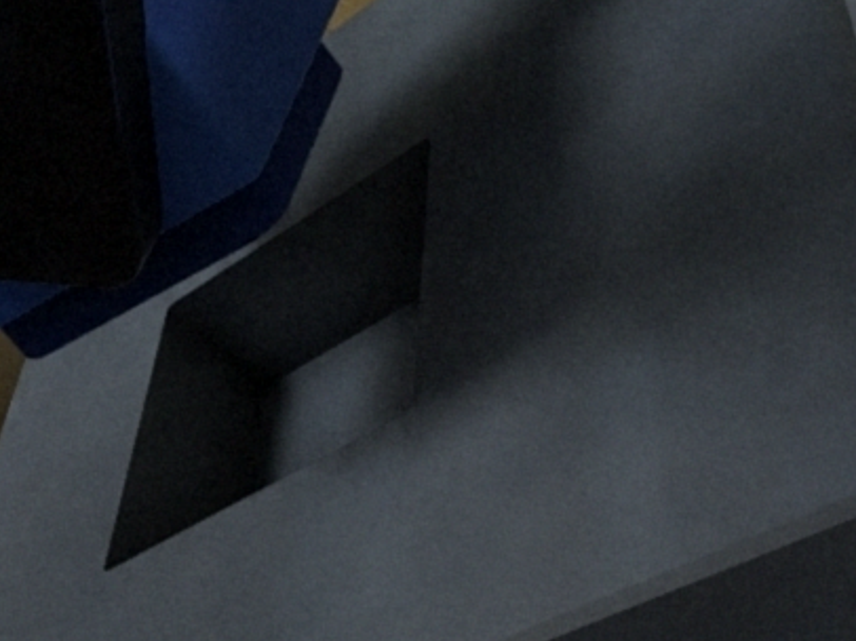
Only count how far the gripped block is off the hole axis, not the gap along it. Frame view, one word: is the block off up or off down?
up
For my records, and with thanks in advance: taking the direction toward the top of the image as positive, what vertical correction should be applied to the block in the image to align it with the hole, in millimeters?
-4.1 mm
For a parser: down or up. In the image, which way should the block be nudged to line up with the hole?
down
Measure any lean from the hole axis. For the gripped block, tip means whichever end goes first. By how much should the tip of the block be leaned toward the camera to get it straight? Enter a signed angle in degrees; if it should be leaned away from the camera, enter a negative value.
-5.2°
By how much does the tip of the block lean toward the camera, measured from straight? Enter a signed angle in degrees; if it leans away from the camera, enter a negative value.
5.2°
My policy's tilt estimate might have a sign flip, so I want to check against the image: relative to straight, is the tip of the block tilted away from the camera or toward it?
The tip is tilted toward the camera.
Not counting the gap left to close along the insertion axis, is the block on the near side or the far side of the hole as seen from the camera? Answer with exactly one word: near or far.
near
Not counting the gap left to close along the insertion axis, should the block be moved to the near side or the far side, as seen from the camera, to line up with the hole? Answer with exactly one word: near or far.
far
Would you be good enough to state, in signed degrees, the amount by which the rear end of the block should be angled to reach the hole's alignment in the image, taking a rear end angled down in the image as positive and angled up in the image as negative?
+8.9°
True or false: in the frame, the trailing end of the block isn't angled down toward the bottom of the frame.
True
